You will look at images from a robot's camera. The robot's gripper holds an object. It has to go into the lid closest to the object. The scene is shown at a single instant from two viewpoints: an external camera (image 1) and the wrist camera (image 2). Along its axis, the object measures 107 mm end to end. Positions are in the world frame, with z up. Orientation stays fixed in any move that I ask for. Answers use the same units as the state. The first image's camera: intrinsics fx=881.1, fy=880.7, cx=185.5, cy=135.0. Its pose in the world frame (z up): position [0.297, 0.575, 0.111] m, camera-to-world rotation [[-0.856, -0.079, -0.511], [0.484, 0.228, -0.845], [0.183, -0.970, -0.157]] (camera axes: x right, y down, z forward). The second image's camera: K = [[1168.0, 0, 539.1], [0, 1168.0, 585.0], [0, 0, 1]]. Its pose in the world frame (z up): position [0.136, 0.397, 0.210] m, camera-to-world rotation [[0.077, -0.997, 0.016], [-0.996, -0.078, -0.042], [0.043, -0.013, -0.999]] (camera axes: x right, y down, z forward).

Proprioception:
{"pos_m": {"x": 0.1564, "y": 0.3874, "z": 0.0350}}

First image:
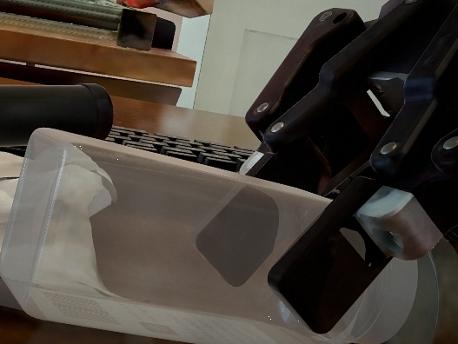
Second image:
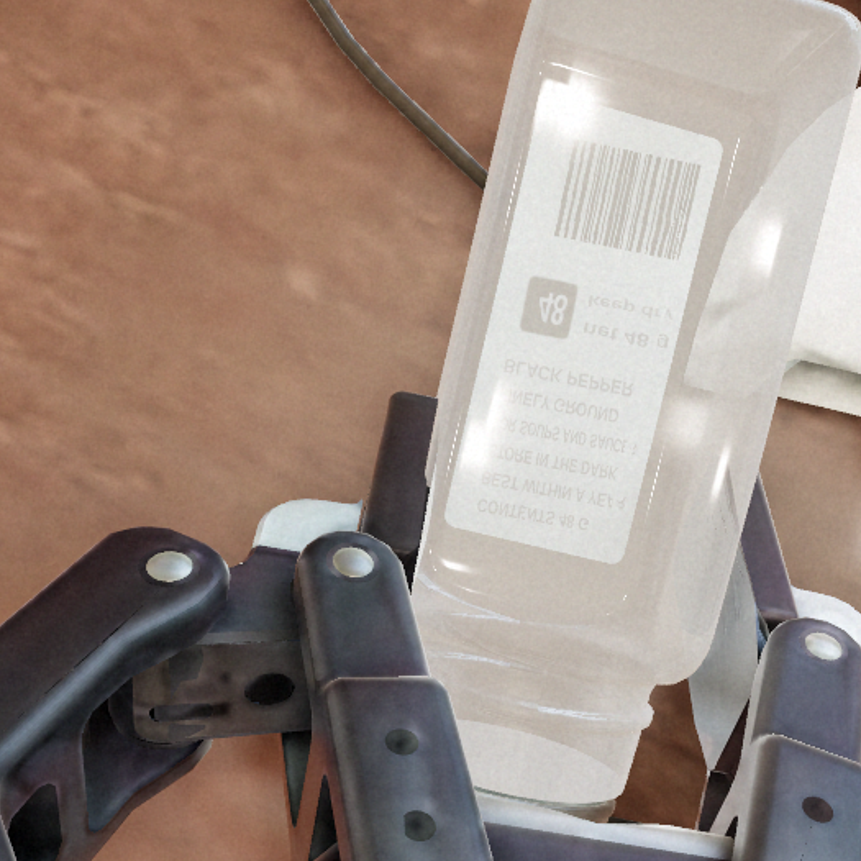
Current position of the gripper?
{"x": 0.1564, "y": 0.3874, "z": 0.0350}

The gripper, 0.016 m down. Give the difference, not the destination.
{"x": 0.0000, "y": 0.0000, "z": -0.0160}
